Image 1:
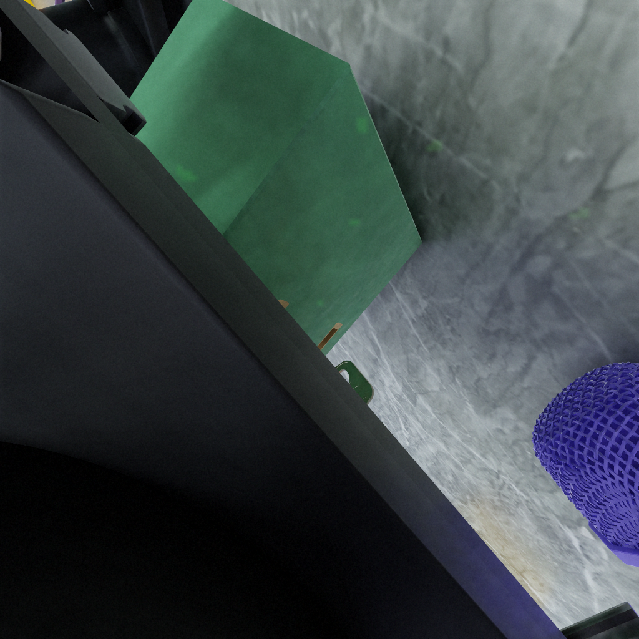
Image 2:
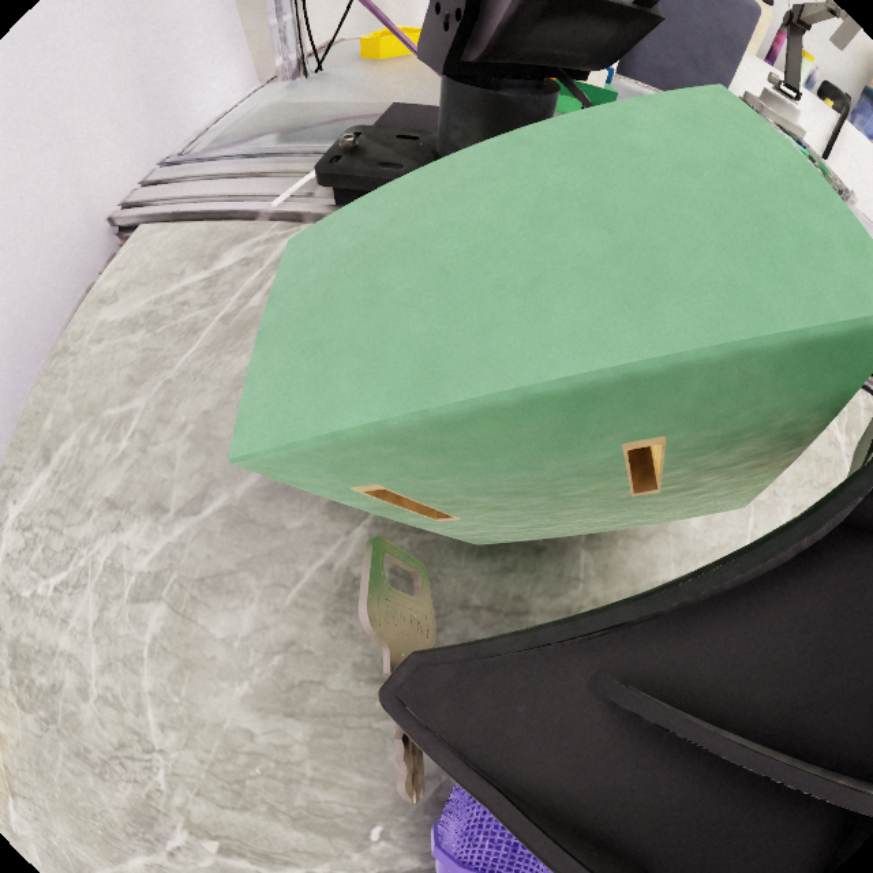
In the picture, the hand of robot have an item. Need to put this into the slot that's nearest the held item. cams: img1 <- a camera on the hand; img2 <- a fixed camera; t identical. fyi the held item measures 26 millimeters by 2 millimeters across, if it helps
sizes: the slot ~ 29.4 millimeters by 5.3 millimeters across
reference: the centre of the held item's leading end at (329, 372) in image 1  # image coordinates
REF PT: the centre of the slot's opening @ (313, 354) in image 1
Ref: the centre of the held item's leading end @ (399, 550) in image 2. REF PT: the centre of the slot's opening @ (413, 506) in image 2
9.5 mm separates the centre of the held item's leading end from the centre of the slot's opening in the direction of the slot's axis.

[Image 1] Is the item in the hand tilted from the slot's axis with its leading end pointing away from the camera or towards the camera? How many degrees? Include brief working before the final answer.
If it were straight, the item would be seen about 74° from end-on
It's seen about 66° from end-on
Its tail end leans 74 - 66 = 8° towards the camera, so its leading end points away from the camera
So: Away, 8°
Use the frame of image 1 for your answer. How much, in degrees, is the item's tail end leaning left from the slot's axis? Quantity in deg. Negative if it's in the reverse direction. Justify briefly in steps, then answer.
Leading end at (329, 372)
10 mm back along its center line: (339, 392)
If it were straight, that would be at (345, 389)
The difference has a component of 6.3 px left
At about 2.45 px/mm, that's 6.3 / 2.45 = 2.6 mm
Its tail end leans asin(2.6 / 10) = 15° that way, so its leading end points right
So: 15
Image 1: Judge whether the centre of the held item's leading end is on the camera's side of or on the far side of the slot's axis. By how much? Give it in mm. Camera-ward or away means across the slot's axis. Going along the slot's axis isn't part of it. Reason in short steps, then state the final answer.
Image 1: leading end at (329, 372), slot at (313, 354)
Image 2: leading end at (399, 550), slot at (413, 506)
Let g be the gap along the axis, d the offset away from image 1's camera, and s the offset to the right in image 1
s ≈ -0.5 mm
In image 1 it looks 9.9 mm out along the axis: 0.94 g + 0.35 d = 9.9
In image 2 it looks -2.8 mm across the axis (right is positive): -0.96 d + 0.29 s = -2.8
Solving: g = 9.5 mm, d = 2.8 mm
So: Far side, 2.8 mm
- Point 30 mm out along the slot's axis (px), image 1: (363, 406)
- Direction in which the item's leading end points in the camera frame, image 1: [-0.42, -0.74, 0.53]
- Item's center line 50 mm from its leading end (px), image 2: (412, 795)
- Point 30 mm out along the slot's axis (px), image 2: (411, 647)
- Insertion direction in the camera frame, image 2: [0.01, -0.92, 0.39]
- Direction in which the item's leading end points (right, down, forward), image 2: [-0.07, -0.77, 0.63]
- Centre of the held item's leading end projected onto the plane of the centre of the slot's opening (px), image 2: (400, 506)
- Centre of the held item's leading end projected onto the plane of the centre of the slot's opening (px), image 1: (314, 357)
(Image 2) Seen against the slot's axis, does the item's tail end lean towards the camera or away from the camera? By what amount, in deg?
Towards, 17°
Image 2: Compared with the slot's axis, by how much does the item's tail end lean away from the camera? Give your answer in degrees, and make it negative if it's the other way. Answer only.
-17
